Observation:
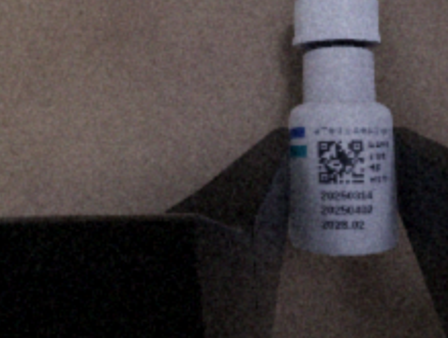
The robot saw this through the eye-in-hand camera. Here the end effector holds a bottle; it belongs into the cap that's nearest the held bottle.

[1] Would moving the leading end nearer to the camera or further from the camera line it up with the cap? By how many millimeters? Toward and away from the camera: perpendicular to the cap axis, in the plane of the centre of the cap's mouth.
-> Can't tell exactly from this view: probably between 1.0 mm nearer and 18.0 mm further. A closer look or another angle would help.
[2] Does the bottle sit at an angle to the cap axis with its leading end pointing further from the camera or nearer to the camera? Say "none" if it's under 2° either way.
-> further
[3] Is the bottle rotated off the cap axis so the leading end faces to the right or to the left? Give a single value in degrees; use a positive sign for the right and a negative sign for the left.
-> -1
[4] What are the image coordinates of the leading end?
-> (337, 56)
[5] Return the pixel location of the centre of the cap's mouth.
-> (336, 45)
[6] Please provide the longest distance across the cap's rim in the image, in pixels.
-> 74 px
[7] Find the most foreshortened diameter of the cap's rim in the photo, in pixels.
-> 10 px
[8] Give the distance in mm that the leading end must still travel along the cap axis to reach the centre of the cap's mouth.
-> 3.6 mm
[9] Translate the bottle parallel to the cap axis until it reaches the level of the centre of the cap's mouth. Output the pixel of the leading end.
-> (337, 43)
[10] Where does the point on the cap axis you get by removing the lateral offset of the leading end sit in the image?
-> (336, 58)
